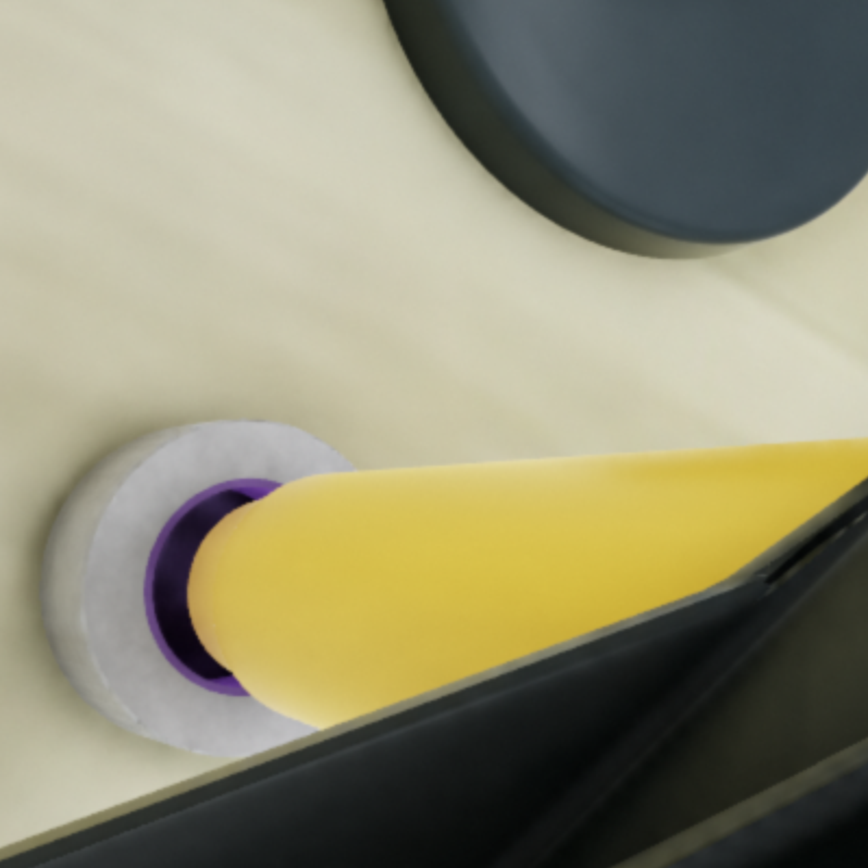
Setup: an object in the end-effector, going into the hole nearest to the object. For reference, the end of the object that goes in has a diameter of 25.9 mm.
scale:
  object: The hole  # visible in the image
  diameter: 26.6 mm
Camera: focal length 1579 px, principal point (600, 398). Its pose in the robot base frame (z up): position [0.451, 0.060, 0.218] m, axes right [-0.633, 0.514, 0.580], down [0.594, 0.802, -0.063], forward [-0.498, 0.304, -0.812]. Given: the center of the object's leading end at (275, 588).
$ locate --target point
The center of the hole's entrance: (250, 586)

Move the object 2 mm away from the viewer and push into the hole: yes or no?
No. That move goes the wrong way. Swing the object's tail end 2.7° away from the viewer, pivoting on its leading end. Move the object 2 mm toward the viewer. Then slide it straight in.

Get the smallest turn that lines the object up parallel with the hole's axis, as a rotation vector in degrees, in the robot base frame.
[-1, -3, 0]

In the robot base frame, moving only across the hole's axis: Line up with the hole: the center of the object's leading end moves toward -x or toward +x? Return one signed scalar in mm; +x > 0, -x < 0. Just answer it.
2

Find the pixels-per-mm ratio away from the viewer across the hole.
7.0

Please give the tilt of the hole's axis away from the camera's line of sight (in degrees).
23.1°

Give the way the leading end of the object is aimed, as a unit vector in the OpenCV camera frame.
[-0.54, 0.05, 0.84]

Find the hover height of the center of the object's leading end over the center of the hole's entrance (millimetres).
4 mm

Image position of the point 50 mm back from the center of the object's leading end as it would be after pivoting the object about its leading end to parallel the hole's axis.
(468, 605)

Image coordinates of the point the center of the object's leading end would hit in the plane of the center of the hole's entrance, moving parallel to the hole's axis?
(265, 588)
